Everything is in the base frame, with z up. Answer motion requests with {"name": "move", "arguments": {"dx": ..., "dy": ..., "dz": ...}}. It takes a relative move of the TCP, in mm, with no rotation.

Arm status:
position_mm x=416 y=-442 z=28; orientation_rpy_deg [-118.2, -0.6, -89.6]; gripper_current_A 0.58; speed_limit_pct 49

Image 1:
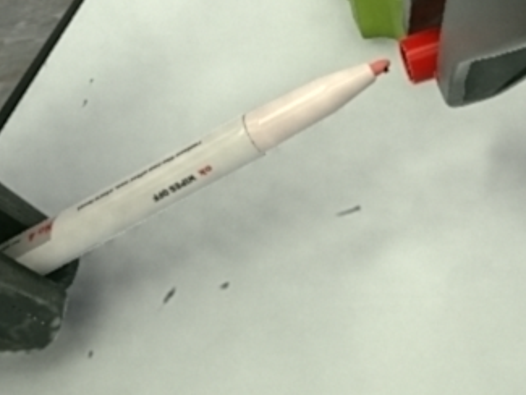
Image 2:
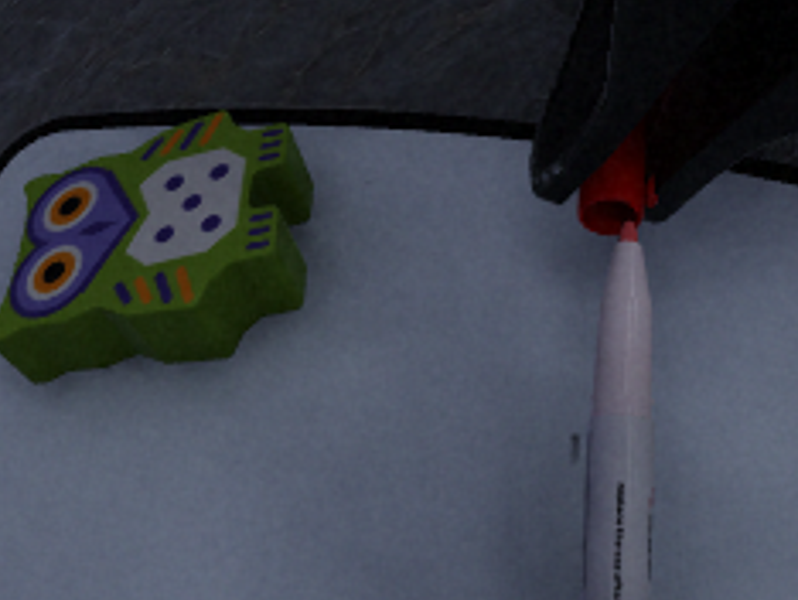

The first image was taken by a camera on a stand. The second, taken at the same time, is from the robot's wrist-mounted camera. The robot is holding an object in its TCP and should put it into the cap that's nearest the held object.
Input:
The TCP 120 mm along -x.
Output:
{"name": "move", "arguments": {"dx": -120, "dy": 0, "dz": 0}}

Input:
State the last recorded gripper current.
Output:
0.58 A
